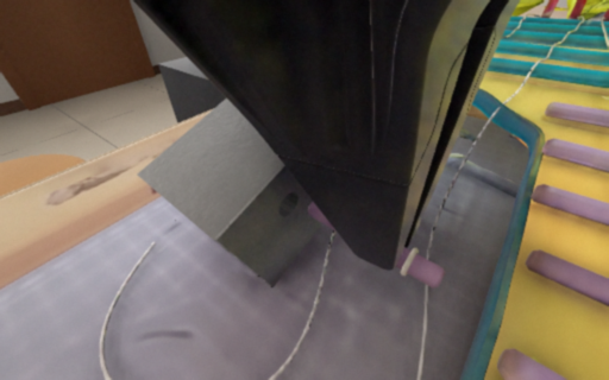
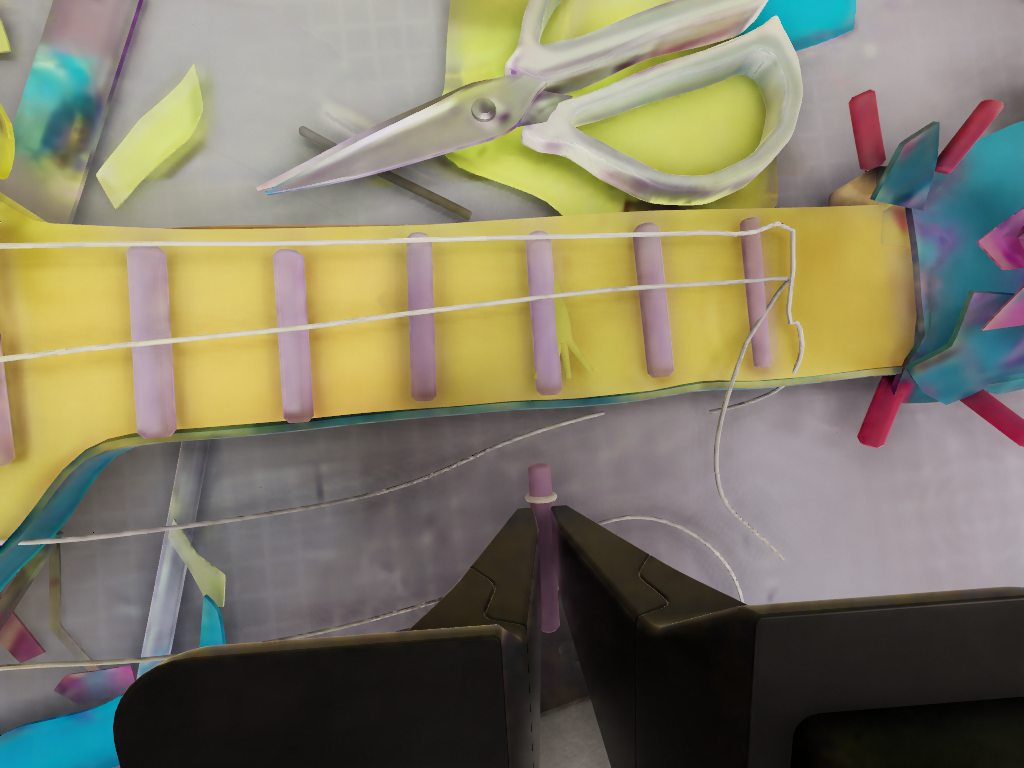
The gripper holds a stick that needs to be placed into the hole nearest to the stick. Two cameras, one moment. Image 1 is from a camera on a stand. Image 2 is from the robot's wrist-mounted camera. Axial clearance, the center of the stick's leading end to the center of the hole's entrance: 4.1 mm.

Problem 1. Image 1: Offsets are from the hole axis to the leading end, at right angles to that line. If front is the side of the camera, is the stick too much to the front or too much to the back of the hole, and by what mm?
Too much to the back, 6.0 mm.

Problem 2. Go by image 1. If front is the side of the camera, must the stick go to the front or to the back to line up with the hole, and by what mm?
To the front, 6.0 mm.

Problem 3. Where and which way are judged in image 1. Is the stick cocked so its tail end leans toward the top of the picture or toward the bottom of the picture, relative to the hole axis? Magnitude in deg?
up, 1°
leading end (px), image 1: (311, 206)
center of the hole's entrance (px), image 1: (288, 204)
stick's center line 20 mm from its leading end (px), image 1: (367, 238)
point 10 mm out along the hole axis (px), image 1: (314, 220)
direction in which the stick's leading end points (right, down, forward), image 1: [-0.77, -0.41, 0.49]
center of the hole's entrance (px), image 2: (576, 650)
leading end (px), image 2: (548, 628)
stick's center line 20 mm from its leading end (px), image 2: (543, 545)
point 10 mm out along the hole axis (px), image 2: (573, 607)
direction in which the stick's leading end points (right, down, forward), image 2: [0.06, 1.00, -0.02]
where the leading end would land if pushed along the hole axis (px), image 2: (549, 645)
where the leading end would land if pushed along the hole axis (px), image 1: (301, 201)
